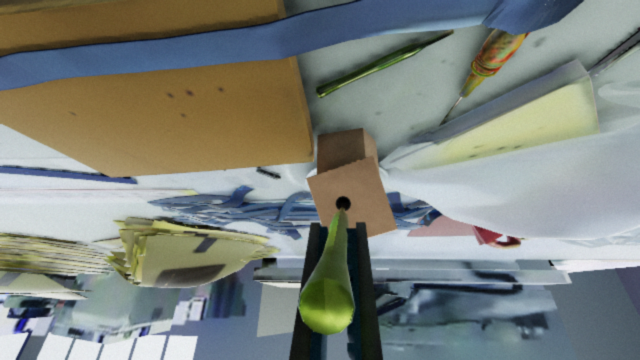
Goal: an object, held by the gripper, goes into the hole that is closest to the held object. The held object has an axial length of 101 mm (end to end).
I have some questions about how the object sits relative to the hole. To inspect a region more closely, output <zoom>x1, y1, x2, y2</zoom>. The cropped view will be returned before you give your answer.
<zoom>290, 160, 390, 260</zoom>
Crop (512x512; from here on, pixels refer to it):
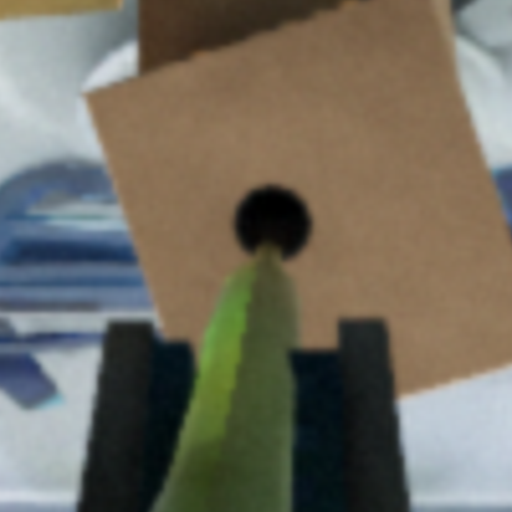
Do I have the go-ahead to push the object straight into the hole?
Yes. It's lined up and straight, so guide it straight in.
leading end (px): [267, 256]
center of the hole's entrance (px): [272, 224]
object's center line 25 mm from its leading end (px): [259, 300]
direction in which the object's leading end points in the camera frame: [0.13, -0.05, 0.99]
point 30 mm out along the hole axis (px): [268, 261]
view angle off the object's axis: 10.2°
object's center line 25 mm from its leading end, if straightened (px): [262, 299]
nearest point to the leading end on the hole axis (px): [269, 255]
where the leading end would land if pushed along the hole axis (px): [270, 225]
